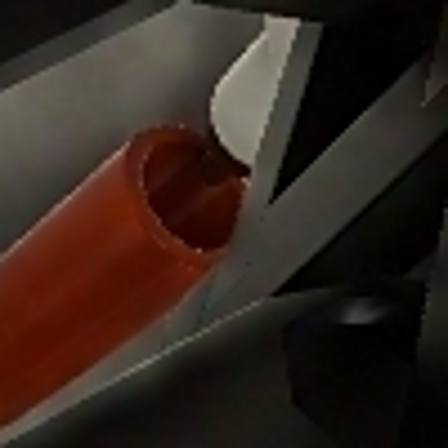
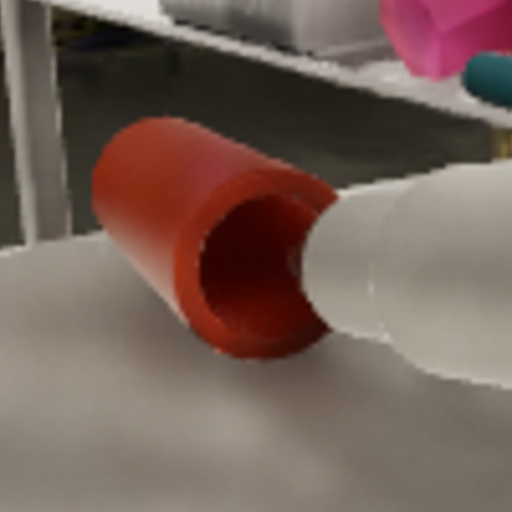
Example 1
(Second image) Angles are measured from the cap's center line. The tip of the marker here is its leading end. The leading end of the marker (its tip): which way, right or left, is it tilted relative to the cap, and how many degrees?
Left, 8.7°
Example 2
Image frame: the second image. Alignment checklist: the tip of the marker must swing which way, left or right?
right
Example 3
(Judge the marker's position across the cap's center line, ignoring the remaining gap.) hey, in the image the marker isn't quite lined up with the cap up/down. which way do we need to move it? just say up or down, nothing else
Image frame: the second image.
down
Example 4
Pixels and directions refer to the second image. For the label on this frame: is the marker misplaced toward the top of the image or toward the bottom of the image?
Top
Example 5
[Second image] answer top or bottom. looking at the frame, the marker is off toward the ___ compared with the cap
top
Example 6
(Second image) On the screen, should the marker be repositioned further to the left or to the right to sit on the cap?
It should be repositioned further to the left.
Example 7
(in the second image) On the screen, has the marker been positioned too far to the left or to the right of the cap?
It has been positioned too far to the right.
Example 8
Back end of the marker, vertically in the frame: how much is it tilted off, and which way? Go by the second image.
10.0°, up
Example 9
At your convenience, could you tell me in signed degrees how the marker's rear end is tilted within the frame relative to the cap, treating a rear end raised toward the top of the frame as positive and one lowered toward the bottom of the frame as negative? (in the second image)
+10.0°
